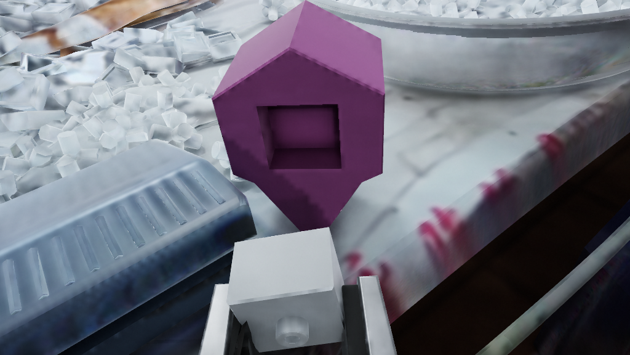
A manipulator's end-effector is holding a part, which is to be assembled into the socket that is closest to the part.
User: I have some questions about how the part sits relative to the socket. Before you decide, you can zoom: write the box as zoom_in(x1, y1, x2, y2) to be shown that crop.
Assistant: zoom_in(180, 25, 510, 355)
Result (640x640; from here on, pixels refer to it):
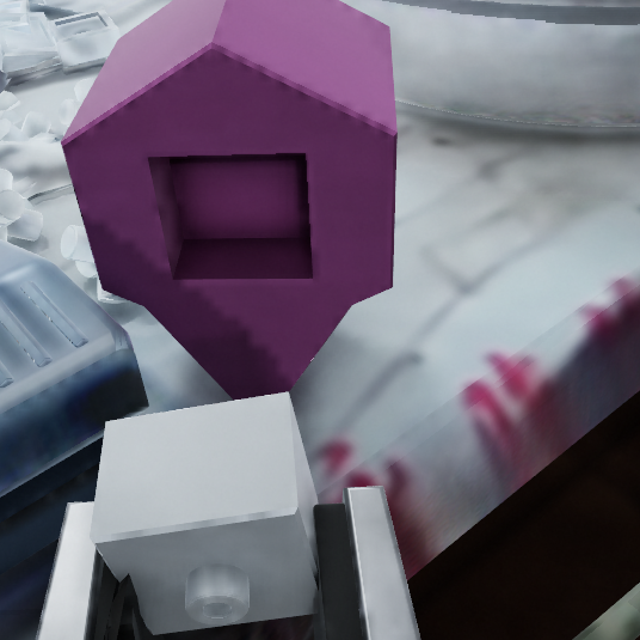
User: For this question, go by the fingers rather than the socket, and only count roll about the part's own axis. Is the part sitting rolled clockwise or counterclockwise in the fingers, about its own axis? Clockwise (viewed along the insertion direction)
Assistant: Counterclockwise
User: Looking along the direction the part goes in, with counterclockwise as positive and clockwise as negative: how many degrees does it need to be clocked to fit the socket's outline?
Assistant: -6°
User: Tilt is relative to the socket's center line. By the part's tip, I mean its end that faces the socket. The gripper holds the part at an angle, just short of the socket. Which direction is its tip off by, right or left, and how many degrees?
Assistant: Left, 7 degrees
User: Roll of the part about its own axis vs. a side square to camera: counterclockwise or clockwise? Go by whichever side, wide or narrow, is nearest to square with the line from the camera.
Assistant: Counterclockwise
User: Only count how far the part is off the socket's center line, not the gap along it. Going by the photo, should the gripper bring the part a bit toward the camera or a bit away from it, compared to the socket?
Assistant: A bit toward the camera, 3.6 mm.
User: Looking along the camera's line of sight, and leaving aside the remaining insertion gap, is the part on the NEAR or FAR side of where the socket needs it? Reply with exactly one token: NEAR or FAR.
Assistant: FAR
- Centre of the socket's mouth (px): [234, 220]
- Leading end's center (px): [218, 459]
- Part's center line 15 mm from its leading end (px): [217, 599]
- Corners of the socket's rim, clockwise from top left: [147, 157], [305, 152], [312, 278], [172, 279]
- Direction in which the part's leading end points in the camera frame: [-0.04, -0.66, 0.75]
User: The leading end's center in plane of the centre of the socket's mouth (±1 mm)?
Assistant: No
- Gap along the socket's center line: 36.0 mm
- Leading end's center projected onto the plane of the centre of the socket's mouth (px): [253, 246]
